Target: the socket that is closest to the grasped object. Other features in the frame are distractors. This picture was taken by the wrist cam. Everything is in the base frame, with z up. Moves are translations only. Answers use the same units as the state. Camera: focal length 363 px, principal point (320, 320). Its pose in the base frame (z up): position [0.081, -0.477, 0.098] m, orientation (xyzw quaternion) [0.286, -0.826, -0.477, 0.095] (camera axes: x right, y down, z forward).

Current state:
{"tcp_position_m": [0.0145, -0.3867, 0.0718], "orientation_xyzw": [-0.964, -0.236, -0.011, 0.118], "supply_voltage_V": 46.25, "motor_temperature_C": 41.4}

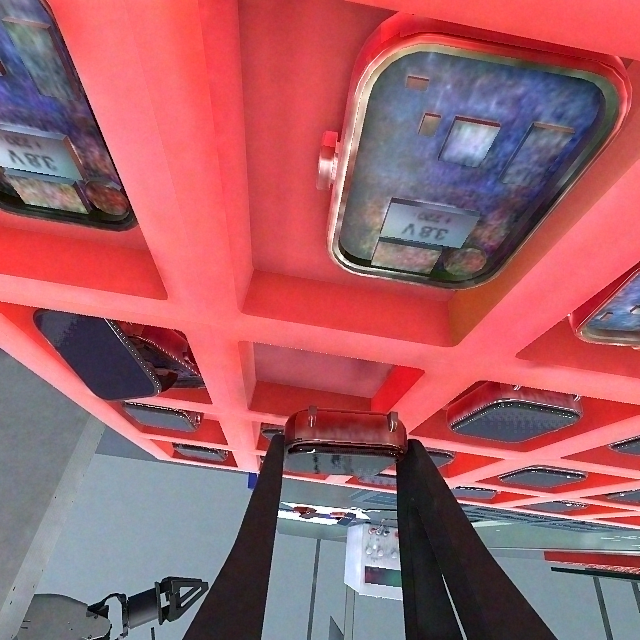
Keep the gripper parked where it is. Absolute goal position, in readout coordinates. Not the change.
[0.0145, -0.3867, 0.0718]

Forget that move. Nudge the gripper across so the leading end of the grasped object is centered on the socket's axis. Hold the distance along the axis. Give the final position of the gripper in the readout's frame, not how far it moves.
[0.0176, -0.3779, 0.0718]
